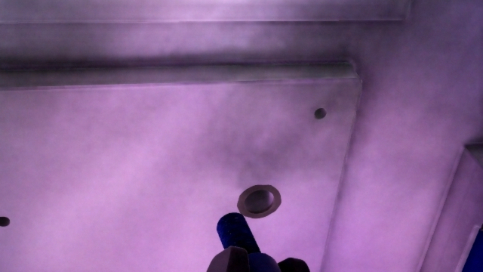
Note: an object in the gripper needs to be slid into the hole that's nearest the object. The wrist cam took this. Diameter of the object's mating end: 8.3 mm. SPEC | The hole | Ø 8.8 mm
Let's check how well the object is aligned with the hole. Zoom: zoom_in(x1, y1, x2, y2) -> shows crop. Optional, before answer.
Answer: zoom_in(130, 82, 320, 272)
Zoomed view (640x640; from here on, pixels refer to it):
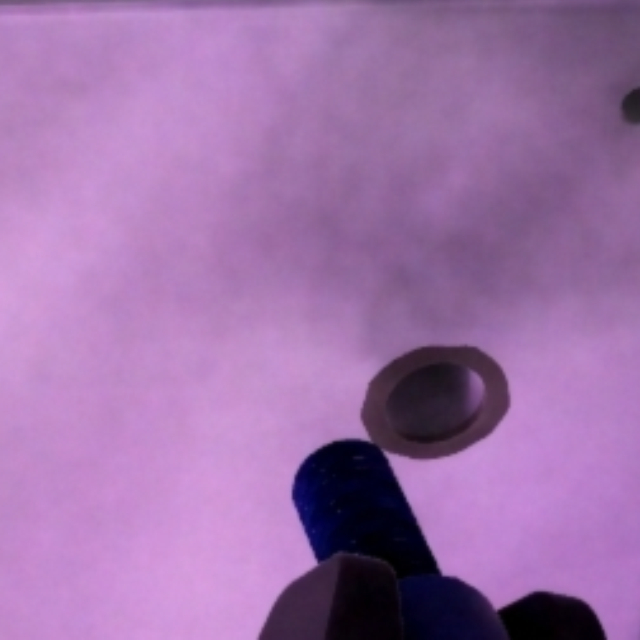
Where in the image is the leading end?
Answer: x=339, y=478
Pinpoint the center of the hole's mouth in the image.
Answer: x=435, y=403
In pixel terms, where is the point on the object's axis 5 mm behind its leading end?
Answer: x=354, y=515
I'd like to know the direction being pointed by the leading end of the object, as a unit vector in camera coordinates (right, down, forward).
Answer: [-0.25, -0.44, 0.86]
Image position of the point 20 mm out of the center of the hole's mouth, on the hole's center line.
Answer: x=495, y=573
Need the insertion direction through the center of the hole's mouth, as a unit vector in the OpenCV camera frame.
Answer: [-0.20, -0.56, 0.81]
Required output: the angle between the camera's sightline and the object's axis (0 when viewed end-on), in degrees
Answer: 38
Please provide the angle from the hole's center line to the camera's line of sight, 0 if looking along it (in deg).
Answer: 43
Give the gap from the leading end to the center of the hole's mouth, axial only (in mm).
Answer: 10.1
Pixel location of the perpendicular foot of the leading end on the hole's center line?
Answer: x=464, y=485
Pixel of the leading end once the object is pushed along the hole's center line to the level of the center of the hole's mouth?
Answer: x=316, y=394
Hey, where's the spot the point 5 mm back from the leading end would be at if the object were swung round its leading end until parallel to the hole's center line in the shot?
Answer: x=352, y=522
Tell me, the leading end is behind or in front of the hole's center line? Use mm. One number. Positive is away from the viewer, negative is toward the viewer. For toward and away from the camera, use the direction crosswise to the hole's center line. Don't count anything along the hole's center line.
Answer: -5.0
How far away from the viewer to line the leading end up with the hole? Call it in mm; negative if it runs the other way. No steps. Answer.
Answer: 5.0
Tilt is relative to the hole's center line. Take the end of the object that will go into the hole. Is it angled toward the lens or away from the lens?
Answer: Away from the lens
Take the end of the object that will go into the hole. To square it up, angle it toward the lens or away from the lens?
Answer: Toward the lens
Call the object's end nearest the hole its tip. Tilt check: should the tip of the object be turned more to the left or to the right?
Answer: right
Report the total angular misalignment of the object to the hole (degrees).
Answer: 8
